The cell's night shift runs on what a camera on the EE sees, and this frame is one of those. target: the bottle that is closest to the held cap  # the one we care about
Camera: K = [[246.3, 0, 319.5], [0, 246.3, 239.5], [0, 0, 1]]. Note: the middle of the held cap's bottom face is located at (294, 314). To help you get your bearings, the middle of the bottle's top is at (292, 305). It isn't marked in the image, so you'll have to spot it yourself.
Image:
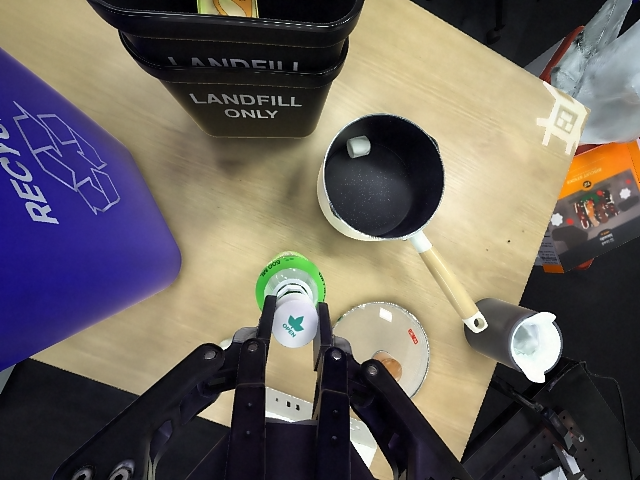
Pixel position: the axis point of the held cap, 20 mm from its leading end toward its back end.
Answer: (295, 323)
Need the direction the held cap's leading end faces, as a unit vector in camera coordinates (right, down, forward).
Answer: [-0.13, 0.02, 0.99]
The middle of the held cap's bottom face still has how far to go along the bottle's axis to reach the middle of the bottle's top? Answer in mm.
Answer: Hard to tell from nearly end-on: about 0 to 14 mm. A side view would settle it.
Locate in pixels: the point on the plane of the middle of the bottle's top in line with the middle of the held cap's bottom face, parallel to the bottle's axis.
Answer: (294, 313)
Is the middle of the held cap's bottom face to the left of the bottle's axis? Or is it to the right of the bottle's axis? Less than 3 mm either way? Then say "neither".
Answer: neither
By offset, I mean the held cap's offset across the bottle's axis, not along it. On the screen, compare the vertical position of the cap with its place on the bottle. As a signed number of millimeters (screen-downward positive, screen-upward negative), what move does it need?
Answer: -5.6 mm
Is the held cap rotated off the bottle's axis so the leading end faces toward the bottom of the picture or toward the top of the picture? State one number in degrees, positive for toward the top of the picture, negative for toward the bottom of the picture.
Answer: 0
